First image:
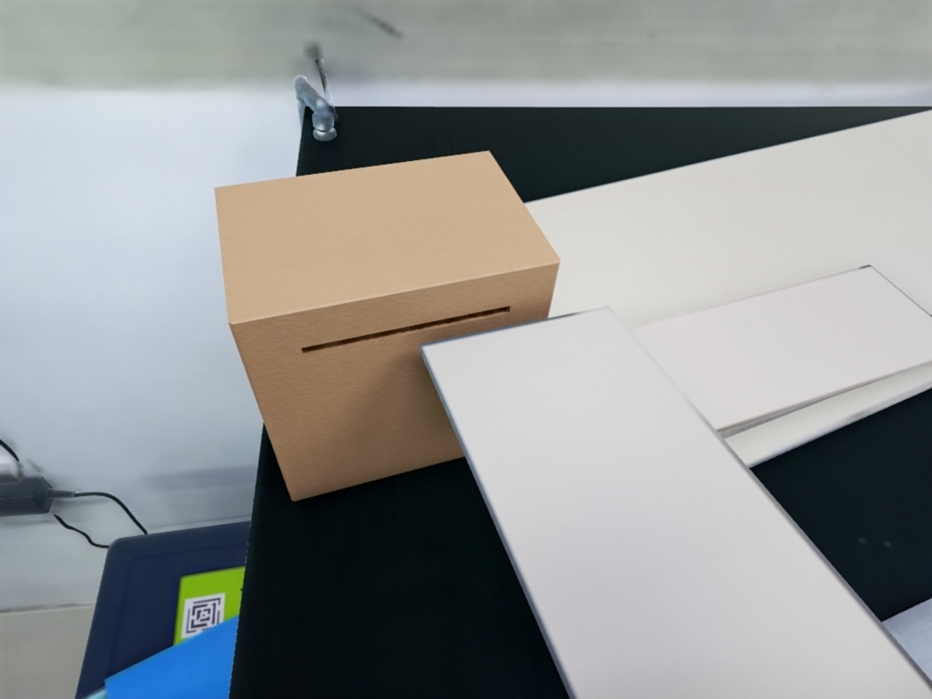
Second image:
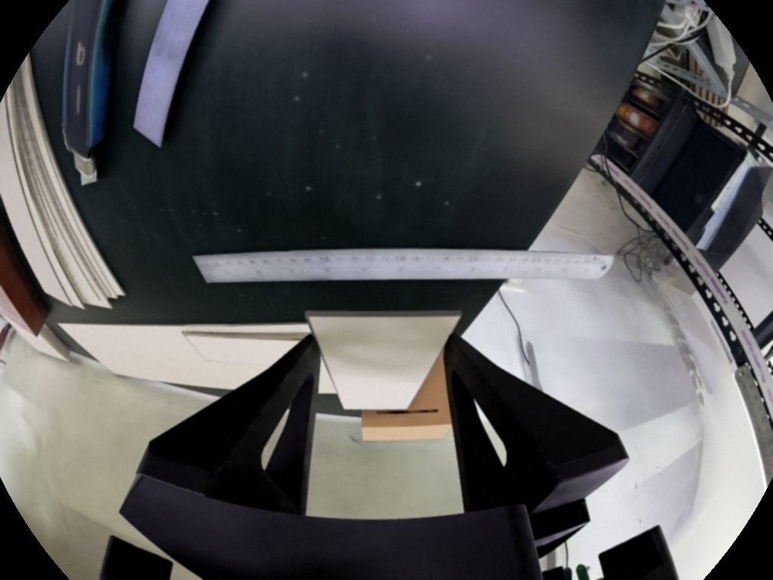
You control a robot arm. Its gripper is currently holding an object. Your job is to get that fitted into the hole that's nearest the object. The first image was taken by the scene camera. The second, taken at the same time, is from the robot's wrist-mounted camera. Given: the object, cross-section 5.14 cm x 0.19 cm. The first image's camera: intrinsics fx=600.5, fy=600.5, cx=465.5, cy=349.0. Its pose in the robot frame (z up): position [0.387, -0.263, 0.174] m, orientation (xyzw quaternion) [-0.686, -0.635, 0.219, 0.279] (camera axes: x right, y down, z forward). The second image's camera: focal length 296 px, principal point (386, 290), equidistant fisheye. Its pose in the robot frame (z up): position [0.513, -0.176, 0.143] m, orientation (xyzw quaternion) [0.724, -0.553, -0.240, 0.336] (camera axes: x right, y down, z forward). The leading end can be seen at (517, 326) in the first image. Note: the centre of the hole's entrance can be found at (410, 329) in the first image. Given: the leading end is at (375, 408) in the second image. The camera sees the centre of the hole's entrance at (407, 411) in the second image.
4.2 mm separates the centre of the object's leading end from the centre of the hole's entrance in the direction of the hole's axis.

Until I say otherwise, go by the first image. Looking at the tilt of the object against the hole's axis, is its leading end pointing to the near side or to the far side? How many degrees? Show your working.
If it were straight, the object would be seen about 52° from end-on
It's seen about 45° from end-on
Its back end leans 52 - 45 = 7° to the near side, so its leading end points to the far side
So: 7 degrees to the far side
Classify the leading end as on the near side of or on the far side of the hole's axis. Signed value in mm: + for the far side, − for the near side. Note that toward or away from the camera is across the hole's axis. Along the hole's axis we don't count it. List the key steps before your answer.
The first image: leading end at (517, 326), hole at (410, 329)
The second image: leading end at (375, 408), hole at (407, 411)
Let g be the gap along the axis, d the offset away from the first image's camera, and s the offset to the right in the first image
s ≈ 24.5 mm
In the first image it looks 8.4 mm out along the axis: 0.75 g + 0.66 d - 0.07 s = 8.4
In the second image it looks -25.4 mm across the axis (right is positive): -0.67 d - 0.74 s = -25.4
Solving: g = 3.9 mm, d = 10.9 mm
So: +10.9
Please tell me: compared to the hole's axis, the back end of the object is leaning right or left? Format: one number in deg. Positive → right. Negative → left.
+3
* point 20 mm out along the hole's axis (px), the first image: (433, 392)
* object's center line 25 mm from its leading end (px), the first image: (560, 393)
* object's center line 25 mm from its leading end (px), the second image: (376, 402)
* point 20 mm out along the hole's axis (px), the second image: (410, 404)
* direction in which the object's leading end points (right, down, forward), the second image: [-0.05, 0.55, 0.83]
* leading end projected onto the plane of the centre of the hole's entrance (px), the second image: (375, 410)
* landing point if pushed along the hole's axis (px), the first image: (511, 315)
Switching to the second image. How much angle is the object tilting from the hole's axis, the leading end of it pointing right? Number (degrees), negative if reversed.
-2
